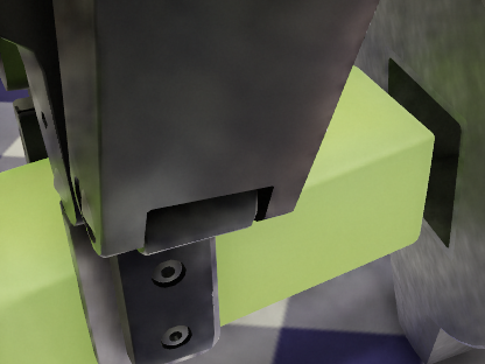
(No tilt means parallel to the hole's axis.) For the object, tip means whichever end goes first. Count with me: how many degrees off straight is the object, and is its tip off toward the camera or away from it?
7 degrees, away from the camera.

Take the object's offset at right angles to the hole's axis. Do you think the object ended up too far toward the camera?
No

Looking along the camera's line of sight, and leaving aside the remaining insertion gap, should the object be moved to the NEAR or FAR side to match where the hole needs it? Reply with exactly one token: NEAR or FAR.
NEAR

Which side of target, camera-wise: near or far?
Far.

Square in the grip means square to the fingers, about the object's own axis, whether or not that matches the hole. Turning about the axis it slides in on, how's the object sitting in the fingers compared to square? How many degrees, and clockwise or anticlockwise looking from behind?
5 degrees clockwise

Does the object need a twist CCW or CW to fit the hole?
It needs a 6° twist CCW.

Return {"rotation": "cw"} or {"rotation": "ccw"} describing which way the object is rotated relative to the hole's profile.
{"rotation": "cw"}

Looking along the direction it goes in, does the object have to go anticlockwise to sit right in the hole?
Yes

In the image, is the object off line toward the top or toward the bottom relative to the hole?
Toward the top

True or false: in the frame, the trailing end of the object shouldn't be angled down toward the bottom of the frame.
True

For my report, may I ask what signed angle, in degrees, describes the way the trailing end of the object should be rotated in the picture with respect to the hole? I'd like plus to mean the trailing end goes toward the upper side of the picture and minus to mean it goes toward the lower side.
+6°

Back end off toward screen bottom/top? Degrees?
Toward screen bottom, 6°
